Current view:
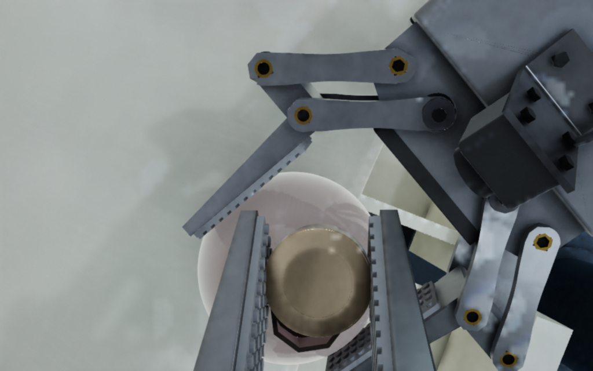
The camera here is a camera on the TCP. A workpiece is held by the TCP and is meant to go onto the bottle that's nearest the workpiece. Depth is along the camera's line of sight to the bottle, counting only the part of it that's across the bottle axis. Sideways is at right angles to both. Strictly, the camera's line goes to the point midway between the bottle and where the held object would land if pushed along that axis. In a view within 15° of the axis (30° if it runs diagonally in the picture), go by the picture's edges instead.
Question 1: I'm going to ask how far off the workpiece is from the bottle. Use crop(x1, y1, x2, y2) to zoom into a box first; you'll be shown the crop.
crop(210, 131, 450, 371)
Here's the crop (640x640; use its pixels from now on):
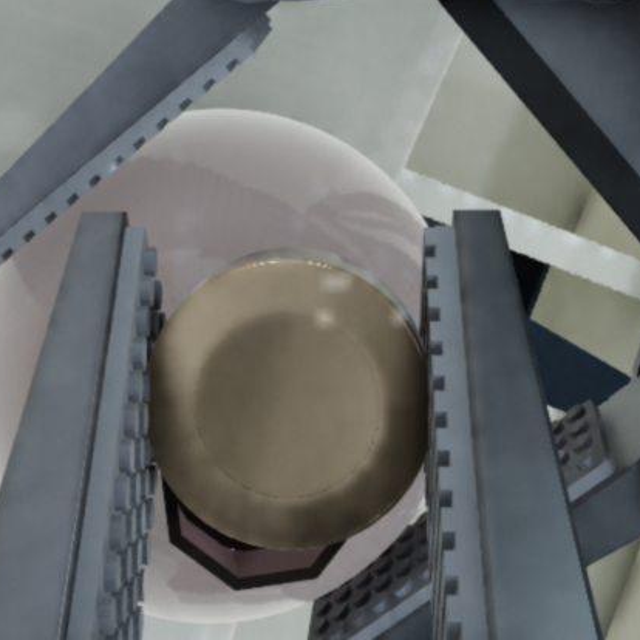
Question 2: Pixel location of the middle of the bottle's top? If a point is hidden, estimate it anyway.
(265, 486)
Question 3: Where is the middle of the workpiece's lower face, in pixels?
(293, 381)
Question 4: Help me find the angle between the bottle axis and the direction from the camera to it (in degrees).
17°
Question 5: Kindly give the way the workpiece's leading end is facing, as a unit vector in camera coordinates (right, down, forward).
[0.08, 0.00, 1.00]
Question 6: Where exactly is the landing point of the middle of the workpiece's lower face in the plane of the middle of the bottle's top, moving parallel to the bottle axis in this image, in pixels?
(290, 376)
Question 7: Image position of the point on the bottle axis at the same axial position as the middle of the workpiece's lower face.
(267, 493)
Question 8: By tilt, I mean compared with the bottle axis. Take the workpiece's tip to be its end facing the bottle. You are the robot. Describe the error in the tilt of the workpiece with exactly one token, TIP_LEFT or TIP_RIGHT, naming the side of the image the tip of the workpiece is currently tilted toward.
TIP_RIGHT
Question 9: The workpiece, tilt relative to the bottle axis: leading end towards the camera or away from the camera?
Away
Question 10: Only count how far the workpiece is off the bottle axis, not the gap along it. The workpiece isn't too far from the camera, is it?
No, it isn't.
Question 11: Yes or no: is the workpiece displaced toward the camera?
Yes
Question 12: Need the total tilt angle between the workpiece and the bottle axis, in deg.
10°
